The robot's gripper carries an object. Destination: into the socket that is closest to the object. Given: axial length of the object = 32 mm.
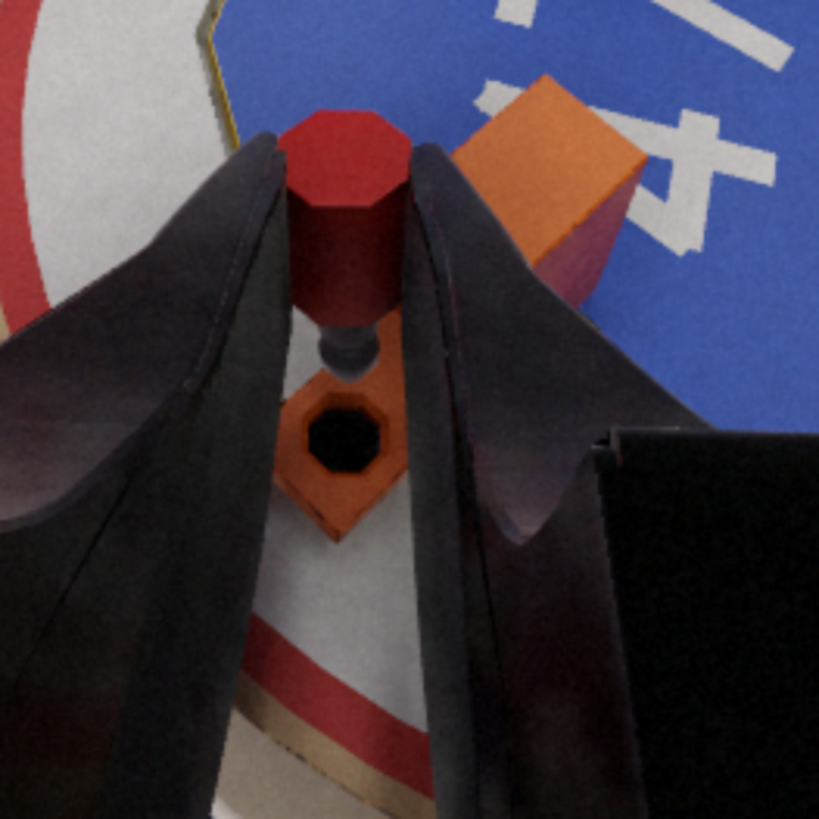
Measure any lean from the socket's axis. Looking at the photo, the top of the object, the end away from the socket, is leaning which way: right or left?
left

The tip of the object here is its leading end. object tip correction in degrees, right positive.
-7

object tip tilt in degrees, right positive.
7

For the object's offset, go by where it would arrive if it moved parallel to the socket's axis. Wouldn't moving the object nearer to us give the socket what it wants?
Yes

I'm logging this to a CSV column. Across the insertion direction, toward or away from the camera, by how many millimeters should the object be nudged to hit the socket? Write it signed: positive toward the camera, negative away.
2

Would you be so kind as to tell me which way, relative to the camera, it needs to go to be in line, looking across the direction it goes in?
Toward the camera

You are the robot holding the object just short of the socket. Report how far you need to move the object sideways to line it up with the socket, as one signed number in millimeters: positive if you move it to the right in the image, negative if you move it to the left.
+1 mm

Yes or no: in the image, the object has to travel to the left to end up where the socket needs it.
No

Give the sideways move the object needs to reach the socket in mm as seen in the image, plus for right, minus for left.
+1 mm

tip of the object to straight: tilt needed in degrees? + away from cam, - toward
+11°

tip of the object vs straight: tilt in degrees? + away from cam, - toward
-11°

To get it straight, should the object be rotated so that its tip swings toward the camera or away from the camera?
Away from the camera
